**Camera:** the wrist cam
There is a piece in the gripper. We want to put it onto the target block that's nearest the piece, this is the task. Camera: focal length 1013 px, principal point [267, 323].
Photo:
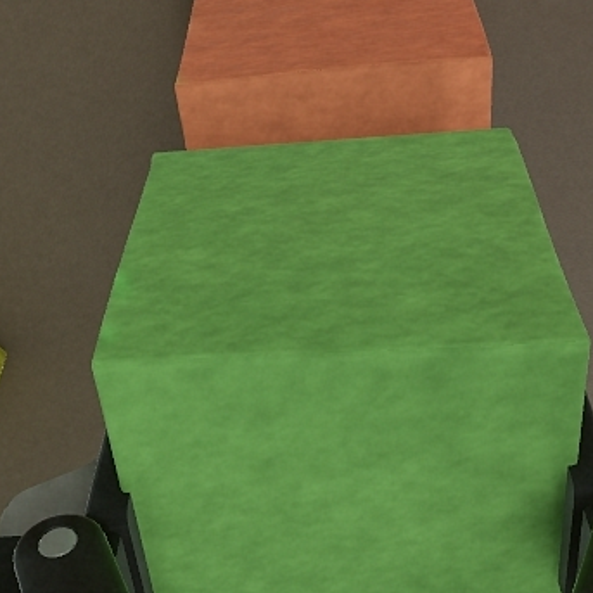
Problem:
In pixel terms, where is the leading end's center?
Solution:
[338, 288]

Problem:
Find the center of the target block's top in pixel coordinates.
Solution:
[341, 204]

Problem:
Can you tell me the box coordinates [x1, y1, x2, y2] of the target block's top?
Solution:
[170, 52, 494, 327]

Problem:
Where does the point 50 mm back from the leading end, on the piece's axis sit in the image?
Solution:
[346, 472]

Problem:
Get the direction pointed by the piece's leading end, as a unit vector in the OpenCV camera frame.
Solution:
[0.03, -0.58, 0.82]

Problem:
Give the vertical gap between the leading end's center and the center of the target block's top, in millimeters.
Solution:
29.1 mm

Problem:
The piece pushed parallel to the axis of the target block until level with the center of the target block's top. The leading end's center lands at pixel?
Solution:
[336, 204]

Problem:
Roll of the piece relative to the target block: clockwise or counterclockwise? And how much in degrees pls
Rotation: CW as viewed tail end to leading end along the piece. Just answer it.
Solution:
Clockwise, 1°

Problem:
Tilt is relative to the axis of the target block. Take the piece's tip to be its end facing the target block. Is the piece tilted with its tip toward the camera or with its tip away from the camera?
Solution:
It's tilted 4° with its tip away from the camera.

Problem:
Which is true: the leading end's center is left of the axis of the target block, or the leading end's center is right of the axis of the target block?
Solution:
Left

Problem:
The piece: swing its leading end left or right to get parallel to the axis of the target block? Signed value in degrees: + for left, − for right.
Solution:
-1
